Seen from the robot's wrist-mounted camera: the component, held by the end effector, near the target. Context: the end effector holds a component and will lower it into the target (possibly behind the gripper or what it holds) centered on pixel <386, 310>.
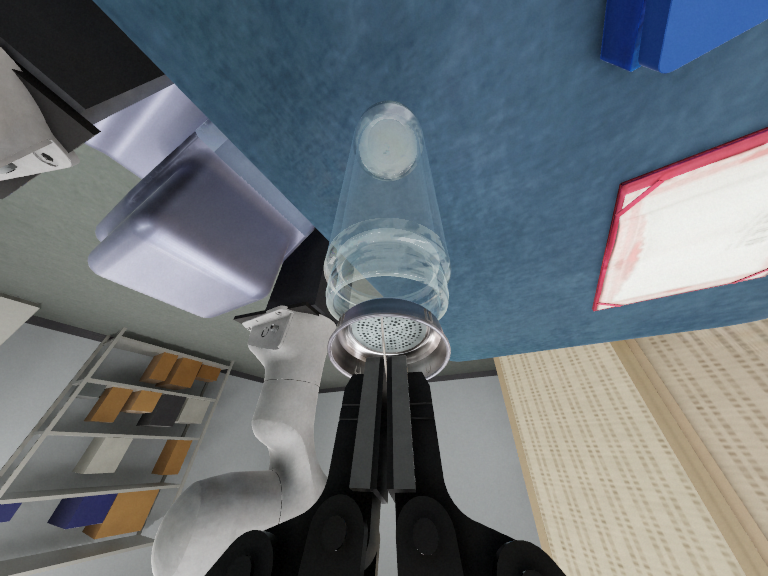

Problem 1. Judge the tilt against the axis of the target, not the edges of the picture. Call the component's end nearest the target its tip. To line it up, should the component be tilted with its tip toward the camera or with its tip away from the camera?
Tilt it 15° with its tip toward the camera.
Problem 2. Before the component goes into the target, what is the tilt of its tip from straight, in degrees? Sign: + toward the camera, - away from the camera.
-15°
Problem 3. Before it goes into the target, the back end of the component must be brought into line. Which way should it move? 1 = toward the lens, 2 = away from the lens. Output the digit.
2
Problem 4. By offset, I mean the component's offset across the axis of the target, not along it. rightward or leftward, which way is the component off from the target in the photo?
rightward
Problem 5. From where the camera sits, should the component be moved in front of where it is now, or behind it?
in front
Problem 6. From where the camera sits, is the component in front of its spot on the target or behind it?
behind
